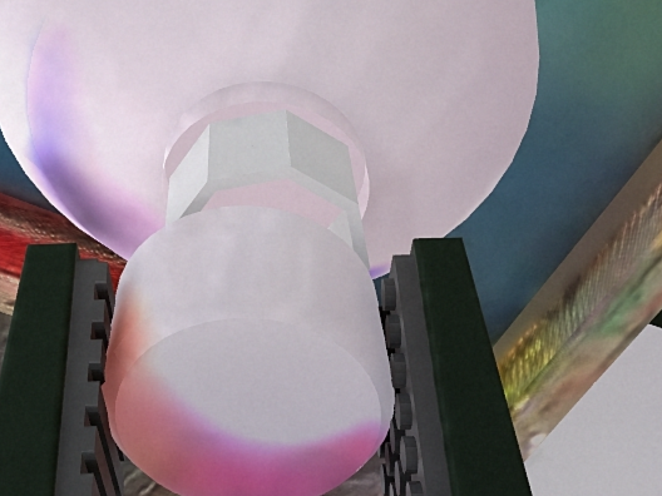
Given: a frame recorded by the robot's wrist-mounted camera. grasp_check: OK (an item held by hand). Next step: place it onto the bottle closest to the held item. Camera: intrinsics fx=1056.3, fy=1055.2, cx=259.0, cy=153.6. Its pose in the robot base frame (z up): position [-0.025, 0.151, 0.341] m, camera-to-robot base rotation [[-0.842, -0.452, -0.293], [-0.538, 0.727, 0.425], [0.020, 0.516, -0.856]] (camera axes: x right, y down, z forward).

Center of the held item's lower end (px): (247, 312)
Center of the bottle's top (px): (268, 254)
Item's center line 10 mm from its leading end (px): (249, 375)
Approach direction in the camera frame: [-0.02, -0.52, 0.86]
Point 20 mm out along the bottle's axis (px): (275, 384)
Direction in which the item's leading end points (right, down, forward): [-0.03, -0.49, 0.87]
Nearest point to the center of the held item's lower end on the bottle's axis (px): (270, 283)
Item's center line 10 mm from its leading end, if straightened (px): (248, 378)
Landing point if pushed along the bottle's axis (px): (246, 281)

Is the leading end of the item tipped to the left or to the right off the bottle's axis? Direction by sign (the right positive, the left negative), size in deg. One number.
-0.3

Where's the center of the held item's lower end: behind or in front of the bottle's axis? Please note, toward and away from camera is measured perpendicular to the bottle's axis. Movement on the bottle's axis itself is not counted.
Behind

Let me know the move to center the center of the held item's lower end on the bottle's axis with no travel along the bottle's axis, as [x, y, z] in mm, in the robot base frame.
[0.0, -4.4, 0.0]

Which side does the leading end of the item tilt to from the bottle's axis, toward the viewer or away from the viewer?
Away

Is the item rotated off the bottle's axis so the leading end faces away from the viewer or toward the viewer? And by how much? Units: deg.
1.9 degrees away

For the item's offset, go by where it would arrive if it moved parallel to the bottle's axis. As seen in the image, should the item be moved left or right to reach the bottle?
Right

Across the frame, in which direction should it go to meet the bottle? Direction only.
right

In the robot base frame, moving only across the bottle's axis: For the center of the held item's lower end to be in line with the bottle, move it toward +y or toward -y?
-y

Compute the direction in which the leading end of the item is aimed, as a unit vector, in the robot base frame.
[-0.01, 0.03, -1.00]

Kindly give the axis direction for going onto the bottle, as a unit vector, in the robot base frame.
[0.00, 0.00, -1.00]
